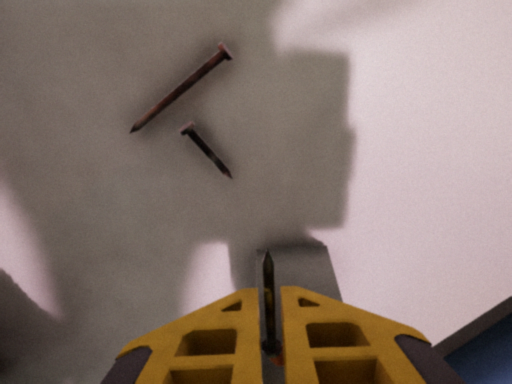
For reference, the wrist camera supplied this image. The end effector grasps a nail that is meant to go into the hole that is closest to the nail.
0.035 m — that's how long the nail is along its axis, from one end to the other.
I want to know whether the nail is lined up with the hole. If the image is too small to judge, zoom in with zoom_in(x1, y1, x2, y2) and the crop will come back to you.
zoom_in(210, 234, 360, 384)
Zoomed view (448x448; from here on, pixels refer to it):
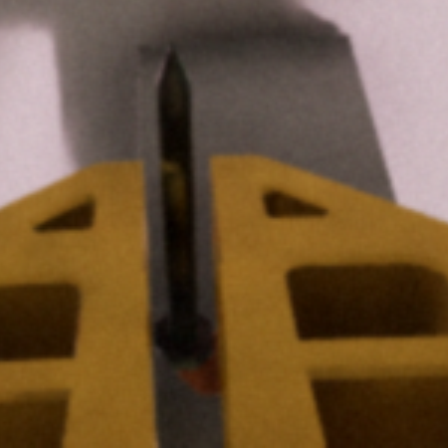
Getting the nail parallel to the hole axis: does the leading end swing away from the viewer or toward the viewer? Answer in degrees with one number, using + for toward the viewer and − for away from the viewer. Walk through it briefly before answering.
If it were straight, the nail would be seen about 36° from end-on
It's seen about 40° from end-on
Its tail end leans 40 - 36 = 4° away from the viewer, so its leading end points toward the viewer
Answer: -4
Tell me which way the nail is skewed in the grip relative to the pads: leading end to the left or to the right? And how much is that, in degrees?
0°
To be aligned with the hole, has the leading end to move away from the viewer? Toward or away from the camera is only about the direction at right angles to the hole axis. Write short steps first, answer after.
Leading end at (183, 344), hole at (212, 362)
Gap along the axis ≈ 5.6 mm
Pushed straight in, it lands at (186, 381)
Its miss has a component of 17.4 px toward the viewer
Scale that way ≈ 9.23 px/mm
Offset = 17.4 / 9.23 = 1.9 mm
Answer: yes
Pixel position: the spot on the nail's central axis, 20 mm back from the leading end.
(177, 184)
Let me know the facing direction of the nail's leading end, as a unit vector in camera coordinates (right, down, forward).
[0.05, 0.90, 0.44]
